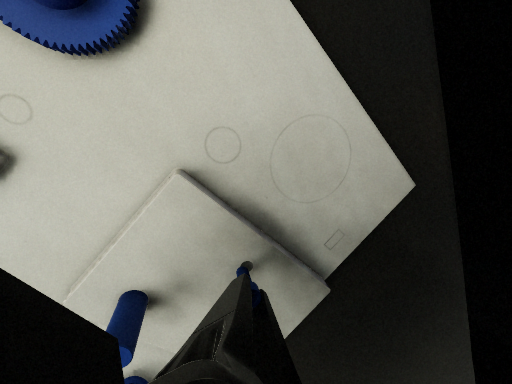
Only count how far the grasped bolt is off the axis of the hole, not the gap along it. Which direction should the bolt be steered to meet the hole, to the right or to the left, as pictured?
It should be steered to the right.
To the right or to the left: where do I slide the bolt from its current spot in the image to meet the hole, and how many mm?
To the right, 3.9 mm
